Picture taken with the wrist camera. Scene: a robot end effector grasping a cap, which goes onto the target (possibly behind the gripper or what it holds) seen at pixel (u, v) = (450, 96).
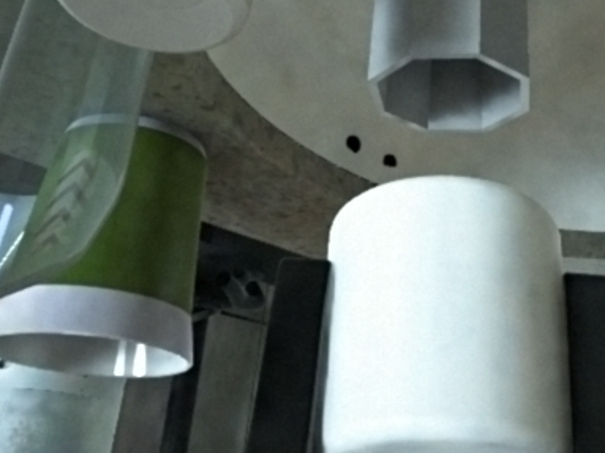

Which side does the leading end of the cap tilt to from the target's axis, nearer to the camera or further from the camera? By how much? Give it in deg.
Further, 8°
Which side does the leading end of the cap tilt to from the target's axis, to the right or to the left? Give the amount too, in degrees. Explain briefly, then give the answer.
Leading end at (445, 229)
30 mm back along its center line: (440, 438)
If it were straight, that would be at (438, 444)
The difference has a component of 1.9 px to the right
At about 7.65 px/mm, that's 1.9 / 7.65 = 0.2 mm
Its rear end leans asin(0.2 / 30) = 0° that way
=> 0°
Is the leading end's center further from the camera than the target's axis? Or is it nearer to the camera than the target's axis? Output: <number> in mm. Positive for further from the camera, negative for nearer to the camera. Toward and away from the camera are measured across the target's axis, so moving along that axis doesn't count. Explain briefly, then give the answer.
Leading end at (445, 229), target at (450, 96)
Gap along the axis ≈ 25.2 mm
Pushed straight on, it lands at (449, 87)
Its miss has a component of 9.1 px nearer to the camera
Scale that way ≈ 2.96 px/mm
Offset = 9.1 / 2.96 = 3.1 mm
=> -3.1
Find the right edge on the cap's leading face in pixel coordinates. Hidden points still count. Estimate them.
(557, 232)
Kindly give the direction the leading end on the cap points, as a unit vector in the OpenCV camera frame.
[0.02, -0.78, 0.63]
